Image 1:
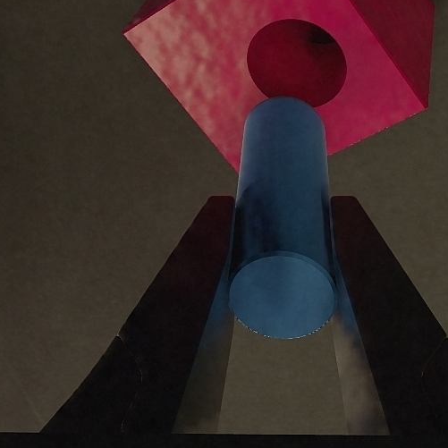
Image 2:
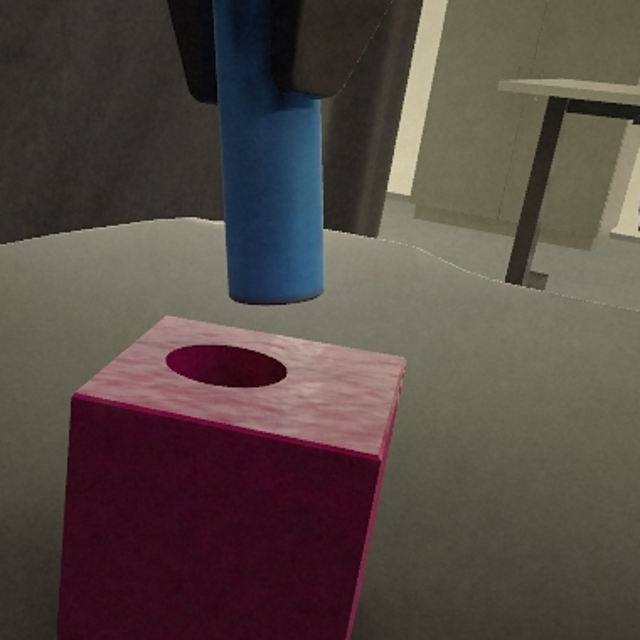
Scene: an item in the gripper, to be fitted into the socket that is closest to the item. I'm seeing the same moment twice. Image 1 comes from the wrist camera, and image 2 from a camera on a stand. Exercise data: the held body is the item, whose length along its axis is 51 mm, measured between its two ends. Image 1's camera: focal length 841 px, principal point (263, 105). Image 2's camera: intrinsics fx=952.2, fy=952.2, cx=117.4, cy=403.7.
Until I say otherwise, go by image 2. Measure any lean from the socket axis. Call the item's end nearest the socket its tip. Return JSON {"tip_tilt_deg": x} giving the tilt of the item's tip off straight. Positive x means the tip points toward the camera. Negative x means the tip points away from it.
{"tip_tilt_deg": 4}
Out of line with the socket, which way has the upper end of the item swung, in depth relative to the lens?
Away from the lens
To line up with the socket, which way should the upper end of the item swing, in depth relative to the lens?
Toward the lens
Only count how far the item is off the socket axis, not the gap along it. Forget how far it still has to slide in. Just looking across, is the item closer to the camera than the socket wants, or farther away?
farther away
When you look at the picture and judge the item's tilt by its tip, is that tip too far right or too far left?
The tip is too far right.
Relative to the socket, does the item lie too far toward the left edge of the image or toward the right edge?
It lies too far toward the right edge.
